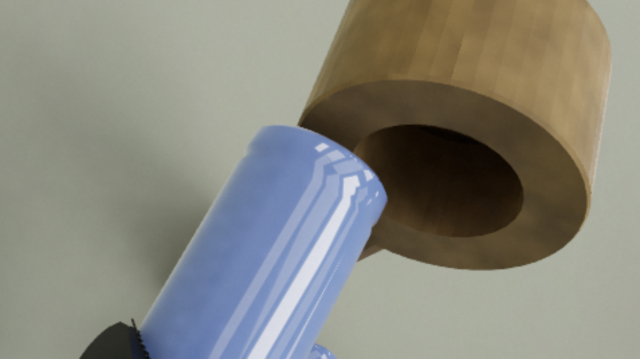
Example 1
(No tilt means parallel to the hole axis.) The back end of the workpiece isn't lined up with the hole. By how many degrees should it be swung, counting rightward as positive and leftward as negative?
+8.5°

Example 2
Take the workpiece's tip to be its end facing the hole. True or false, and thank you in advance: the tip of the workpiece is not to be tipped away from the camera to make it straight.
False

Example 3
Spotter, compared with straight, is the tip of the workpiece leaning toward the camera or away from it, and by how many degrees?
Toward the camera, 15.5°

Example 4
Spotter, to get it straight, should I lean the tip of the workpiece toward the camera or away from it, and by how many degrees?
Away from the camera, 15.5°

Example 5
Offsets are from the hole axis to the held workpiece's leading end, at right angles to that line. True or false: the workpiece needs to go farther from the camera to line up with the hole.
True

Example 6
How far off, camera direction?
1.7 mm too close to the camera.

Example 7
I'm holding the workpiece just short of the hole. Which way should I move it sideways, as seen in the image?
Right.
